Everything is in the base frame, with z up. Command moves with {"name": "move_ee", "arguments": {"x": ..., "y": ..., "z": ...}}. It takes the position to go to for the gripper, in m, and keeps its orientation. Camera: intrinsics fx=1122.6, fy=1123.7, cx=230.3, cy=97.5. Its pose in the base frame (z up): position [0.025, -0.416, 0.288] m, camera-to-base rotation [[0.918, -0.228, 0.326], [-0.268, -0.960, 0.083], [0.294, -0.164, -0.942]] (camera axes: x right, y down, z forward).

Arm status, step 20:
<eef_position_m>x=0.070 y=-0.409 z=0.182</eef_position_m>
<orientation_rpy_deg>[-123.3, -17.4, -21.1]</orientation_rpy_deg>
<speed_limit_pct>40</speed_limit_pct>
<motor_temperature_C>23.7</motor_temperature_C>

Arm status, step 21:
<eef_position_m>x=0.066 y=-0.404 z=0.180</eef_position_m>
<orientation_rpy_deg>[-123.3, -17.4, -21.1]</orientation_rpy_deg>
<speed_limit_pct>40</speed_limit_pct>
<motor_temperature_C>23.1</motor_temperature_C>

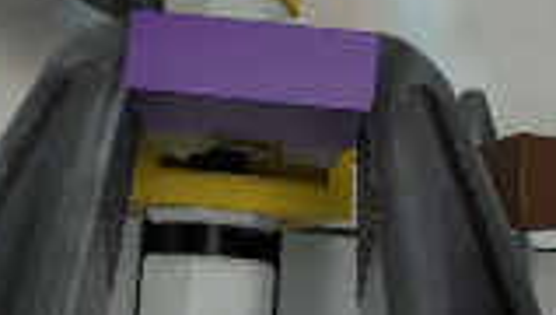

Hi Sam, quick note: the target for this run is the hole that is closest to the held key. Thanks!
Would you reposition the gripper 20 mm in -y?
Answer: {"name": "move_ee", "arguments": {"x": 0.066, "y": -0.424, "z": 0.180}}

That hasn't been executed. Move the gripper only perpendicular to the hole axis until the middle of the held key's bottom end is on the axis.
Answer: {"name": "move_ee", "arguments": {"x": 0.068, "y": -0.405, "z": 0.180}}
